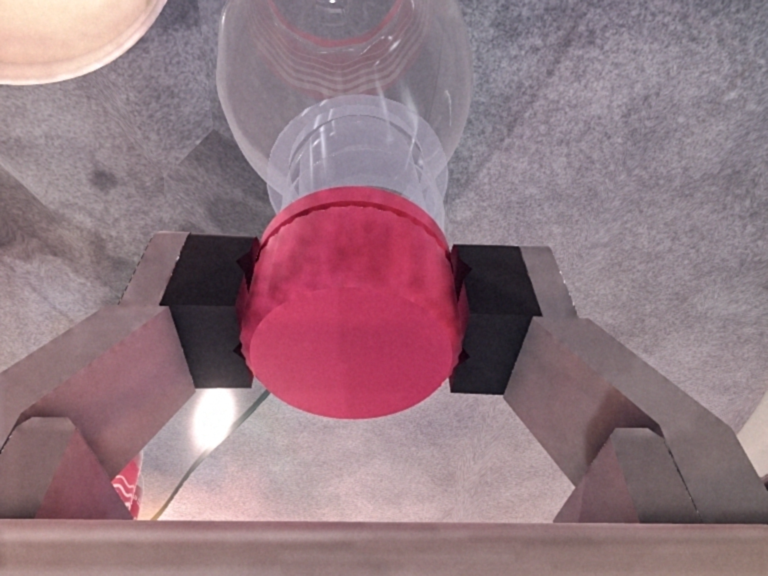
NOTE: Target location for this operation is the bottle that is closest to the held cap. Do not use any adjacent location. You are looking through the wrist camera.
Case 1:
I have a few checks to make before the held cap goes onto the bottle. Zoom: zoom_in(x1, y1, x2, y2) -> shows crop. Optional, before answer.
zoom_in(110, 130, 460, 480)
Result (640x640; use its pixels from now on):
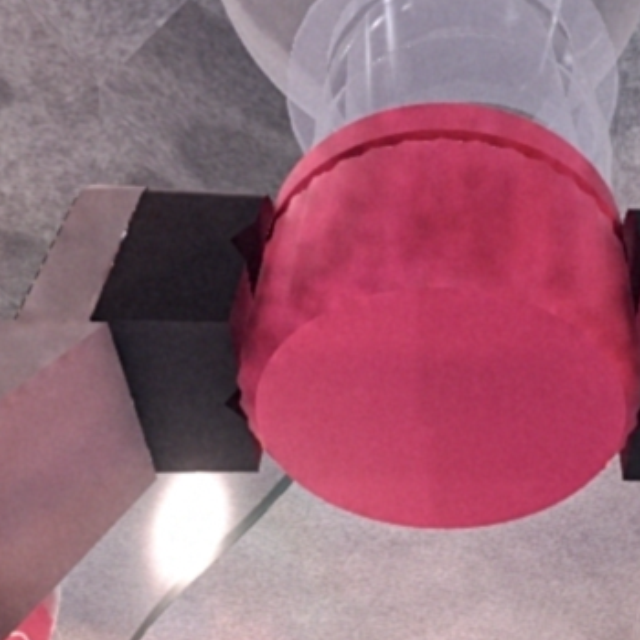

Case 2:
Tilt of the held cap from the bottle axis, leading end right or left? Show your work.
Leading end at [448, 255]
10 mm back along its center line: [445, 334]
If it were straight, that would be at [455, 336]
The difference has a component of 9.5 px left
At about 12.37 px/mm, that's 9.5 / 12.37 = 0.8 mm
Its back end leans asin(0.8 / 10) = 5° that way, so its leading end points right
=> Right

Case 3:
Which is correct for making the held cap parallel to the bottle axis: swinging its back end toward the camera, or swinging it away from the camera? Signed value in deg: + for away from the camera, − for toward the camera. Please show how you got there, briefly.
Leading end at [448, 255]
10 mm back along its center line: [445, 334]
If it were straight, that would be at [455, 336]
The difference has a component of 2.3 px toward the camera
At about 8.58 px/mm, that's 2.3 / 8.58 = 0.3 mm
Its back end leans asin(0.3 / 10) = 2° that way, so its leading end points away from the camera
=> 2

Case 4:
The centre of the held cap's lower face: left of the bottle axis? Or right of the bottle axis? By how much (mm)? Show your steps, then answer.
Leading end at [448, 255], bottle at [466, 208]
Gap along the axis ≈ 1.4 mm
Pushed straight on, it lands at [447, 245]
Its miss has a component of 22.9 px left
Scale that way ≈ 11.32 px/mm
Offset = 22.9 / 11.32 = 2.0 mm
=> Left, 2.0 mm

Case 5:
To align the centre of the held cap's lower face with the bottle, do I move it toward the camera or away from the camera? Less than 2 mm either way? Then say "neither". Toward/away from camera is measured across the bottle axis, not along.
Toward

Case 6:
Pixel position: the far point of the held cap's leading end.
[460, 374]

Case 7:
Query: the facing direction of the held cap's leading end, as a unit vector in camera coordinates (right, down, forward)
[-0.02, -0.67, 0.74]

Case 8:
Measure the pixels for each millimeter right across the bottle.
11.5

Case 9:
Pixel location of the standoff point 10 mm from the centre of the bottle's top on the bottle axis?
[475, 287]

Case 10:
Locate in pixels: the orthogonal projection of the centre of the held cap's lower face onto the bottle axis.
[467, 219]
